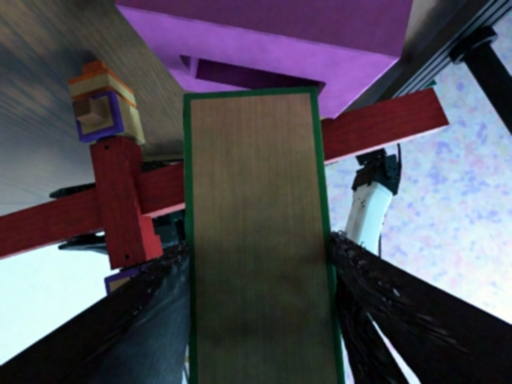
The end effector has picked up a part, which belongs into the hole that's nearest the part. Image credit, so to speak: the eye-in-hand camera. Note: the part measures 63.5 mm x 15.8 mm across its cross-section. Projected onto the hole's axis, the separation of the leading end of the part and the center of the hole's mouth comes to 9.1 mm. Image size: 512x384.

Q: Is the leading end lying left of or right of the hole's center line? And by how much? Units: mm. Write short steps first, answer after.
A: Leading end at [250, 97], hole at [252, 80]
Gap along the axis ≈ 9.1 mm
Pushed straight in, it lands at [253, 79]
Its miss has a component of 0.7 px right
Scale that way ≈ 2.0 px/mm
Offset = 0.7 / 2.0 = 0.4 mm
So: Right, 0.4 mm
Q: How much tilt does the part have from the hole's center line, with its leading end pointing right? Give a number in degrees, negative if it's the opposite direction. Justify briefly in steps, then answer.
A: Leading end at [250, 97]
50 mm back along its center line: [256, 196]
If it were straight, that would be at [231, 194]
The difference has a component of 23.7 px right
At about 2.01 px/mm, that's 23.7 / 2.01 = 11.8 mm
Its tail end leans asin(11.8 / 50) = 14° that way, so its leading end points left
So: -14
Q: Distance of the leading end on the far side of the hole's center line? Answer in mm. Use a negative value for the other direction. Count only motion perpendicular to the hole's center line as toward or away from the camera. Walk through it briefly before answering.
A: Leading end at [250, 97], hole at [252, 80]
Gap along the axis ≈ 9.1 mm
Pushed straight in, it lands at [253, 79]
Its miss has a component of 0.5 px toward the camera
Scale that way ≈ 0.96 px/mm
Offset = 0.5 / 0.96 = 0.5 mm
So: -0.5
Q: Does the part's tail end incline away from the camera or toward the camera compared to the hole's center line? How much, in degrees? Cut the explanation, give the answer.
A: Toward, 11°
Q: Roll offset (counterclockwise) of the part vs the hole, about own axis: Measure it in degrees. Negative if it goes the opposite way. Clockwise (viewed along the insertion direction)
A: -1
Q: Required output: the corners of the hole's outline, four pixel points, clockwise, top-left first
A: [177, 53], [327, 82], [315, 101], [193, 78]
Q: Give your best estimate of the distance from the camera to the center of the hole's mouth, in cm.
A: 11.9 cm
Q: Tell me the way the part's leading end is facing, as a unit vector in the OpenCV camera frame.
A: [-0.06, -0.99, 0.11]
